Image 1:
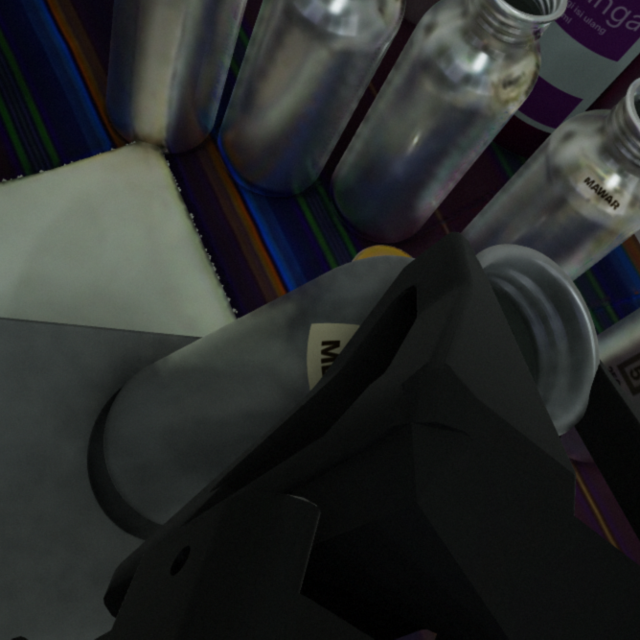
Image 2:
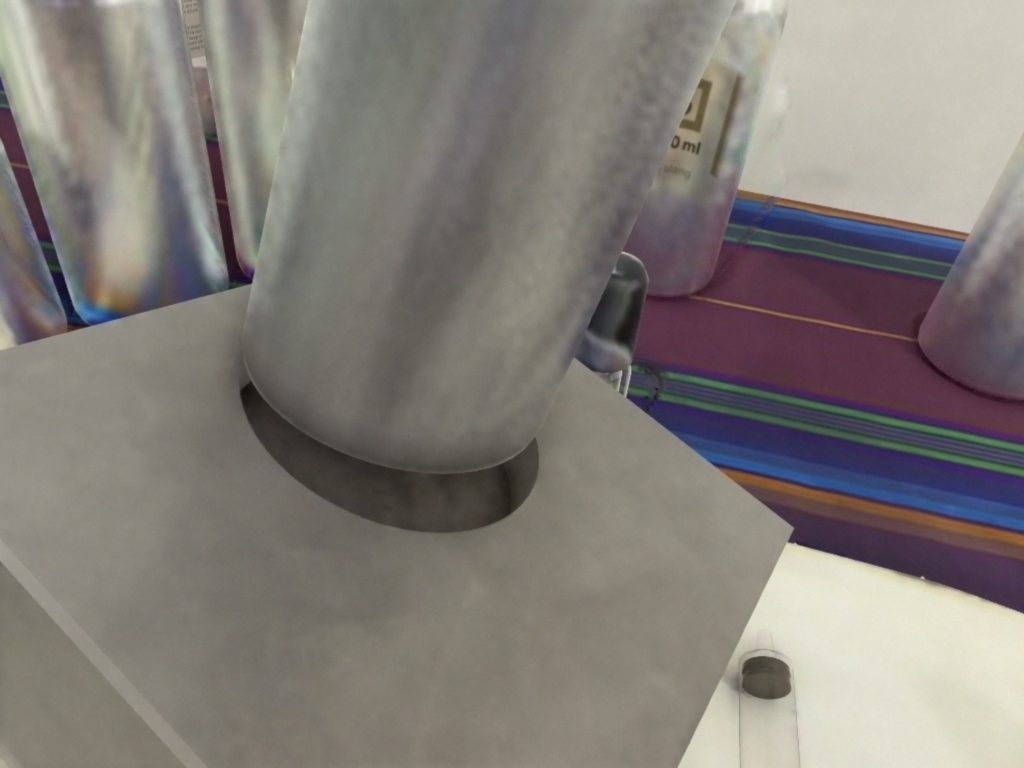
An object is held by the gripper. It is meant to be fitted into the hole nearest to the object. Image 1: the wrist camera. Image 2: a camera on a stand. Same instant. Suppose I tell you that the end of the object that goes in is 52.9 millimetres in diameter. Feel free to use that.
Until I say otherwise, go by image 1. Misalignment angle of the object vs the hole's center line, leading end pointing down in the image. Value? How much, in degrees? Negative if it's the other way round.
7
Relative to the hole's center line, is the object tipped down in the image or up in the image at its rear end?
up
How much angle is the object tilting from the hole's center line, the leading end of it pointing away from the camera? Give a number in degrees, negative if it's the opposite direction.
0
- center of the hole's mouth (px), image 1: (172, 454)
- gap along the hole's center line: 4 mm
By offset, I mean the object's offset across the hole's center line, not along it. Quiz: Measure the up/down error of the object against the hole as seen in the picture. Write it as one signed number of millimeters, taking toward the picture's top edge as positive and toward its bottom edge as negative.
+4 mm
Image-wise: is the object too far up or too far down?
Too far up
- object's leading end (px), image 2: (398, 375)
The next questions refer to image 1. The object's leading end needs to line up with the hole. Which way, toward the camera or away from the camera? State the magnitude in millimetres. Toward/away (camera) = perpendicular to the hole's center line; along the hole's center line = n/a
toward, 2 mm
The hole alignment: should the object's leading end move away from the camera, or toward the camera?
toward
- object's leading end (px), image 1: (184, 441)
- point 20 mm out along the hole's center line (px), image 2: (442, 319)
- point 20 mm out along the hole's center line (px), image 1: (197, 455)
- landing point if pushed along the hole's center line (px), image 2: (391, 391)
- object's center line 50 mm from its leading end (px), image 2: (488, 93)
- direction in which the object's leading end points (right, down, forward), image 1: [-0.55, 0.26, 0.80]
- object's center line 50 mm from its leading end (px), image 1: (257, 419)
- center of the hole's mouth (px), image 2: (399, 409)
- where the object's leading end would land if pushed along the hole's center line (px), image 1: (180, 441)
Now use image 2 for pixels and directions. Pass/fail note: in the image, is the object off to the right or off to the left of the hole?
Off to the left
